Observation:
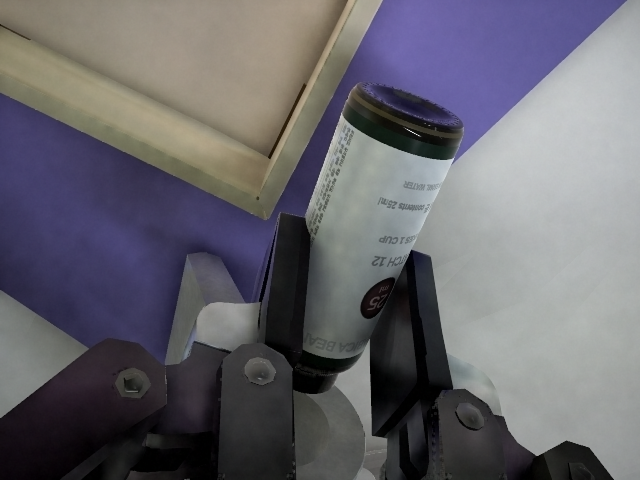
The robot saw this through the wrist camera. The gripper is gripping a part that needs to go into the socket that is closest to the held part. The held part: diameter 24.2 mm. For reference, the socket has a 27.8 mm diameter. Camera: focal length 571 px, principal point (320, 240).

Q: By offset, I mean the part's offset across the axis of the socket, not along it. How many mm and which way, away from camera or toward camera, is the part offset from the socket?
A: 2.6 mm toward the camera.
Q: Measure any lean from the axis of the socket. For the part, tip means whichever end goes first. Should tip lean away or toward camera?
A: away
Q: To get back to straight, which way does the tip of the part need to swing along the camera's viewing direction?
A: Away from the camera
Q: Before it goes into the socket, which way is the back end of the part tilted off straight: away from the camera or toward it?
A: The back end is tilted 3.2° away from the camera.
